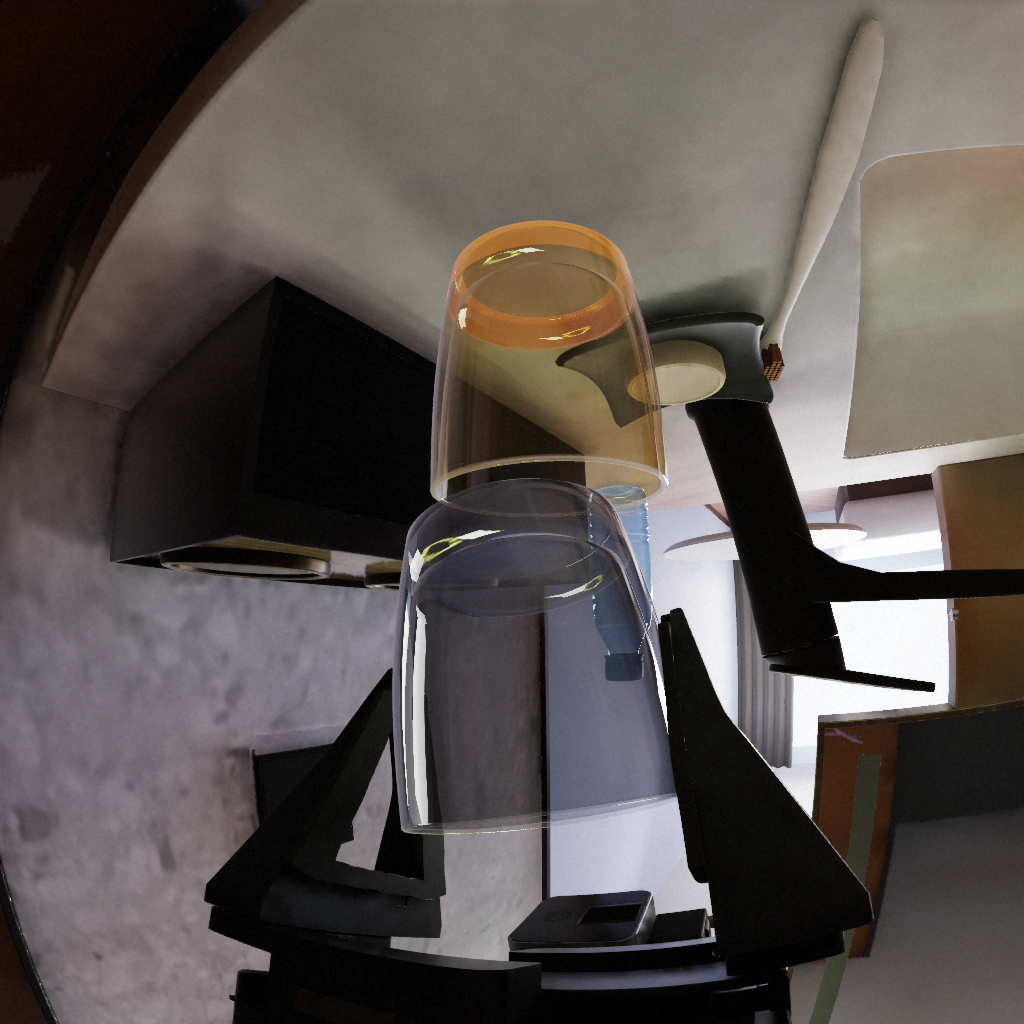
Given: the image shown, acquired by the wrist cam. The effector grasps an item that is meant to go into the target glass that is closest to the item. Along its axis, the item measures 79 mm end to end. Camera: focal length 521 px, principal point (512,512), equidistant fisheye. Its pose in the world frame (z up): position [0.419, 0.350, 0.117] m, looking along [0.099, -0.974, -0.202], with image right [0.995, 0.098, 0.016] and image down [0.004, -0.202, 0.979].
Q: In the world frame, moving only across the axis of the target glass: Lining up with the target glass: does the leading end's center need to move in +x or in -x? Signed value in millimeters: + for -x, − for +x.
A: -11.4

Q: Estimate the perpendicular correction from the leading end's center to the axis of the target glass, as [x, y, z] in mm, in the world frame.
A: [11.4, -1.4, 0.0]

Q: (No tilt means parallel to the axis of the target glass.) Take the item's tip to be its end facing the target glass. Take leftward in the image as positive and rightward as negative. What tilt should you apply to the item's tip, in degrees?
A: -6°

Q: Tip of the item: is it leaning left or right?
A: Left.

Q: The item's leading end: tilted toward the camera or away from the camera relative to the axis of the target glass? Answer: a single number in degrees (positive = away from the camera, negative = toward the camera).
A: 20

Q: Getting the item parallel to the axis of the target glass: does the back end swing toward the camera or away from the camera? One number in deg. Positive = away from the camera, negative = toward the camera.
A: 20

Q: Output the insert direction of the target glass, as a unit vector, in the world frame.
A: [0.00, 0.00, -1.00]

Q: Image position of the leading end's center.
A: (513,536)

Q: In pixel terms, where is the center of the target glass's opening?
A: (549,494)

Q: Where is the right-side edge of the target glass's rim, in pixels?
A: (659,492)

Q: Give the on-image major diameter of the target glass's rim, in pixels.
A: 225 px

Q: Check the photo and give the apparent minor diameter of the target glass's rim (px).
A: 54 px

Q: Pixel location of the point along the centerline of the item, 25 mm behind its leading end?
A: (523,617)

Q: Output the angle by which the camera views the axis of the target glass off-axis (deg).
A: 77°

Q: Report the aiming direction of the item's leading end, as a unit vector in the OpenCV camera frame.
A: [-0.11, -0.84, 0.52]

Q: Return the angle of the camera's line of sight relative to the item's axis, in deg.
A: 61°

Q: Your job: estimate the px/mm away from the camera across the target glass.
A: 0.8

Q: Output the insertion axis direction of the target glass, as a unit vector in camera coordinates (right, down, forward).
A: [-0.02, -0.98, 0.20]

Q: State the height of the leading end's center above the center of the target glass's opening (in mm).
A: 13.1 mm

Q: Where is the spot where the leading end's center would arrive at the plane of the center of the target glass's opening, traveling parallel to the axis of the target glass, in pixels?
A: (512,493)
